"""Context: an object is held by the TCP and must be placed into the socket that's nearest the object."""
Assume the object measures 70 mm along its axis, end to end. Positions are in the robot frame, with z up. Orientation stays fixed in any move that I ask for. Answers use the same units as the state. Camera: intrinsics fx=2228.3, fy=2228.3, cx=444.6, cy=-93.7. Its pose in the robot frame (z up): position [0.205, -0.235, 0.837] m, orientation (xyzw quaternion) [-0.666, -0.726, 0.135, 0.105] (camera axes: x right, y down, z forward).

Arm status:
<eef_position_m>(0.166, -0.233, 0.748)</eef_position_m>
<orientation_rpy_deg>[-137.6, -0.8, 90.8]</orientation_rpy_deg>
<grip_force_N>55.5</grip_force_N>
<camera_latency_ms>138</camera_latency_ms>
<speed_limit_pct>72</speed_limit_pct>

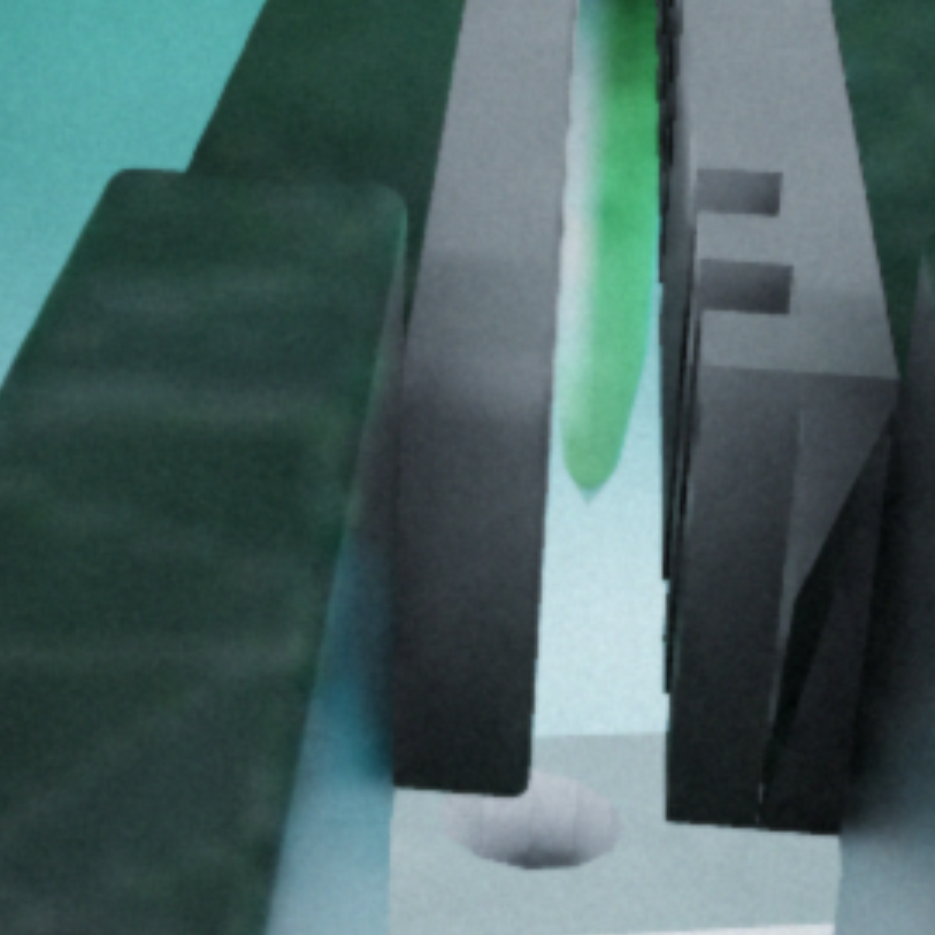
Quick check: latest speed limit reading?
72%
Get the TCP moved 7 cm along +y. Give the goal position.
(0.166, -0.163, 0.748)
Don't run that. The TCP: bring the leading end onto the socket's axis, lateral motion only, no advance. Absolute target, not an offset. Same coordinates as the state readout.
(0.166, -0.235, 0.748)
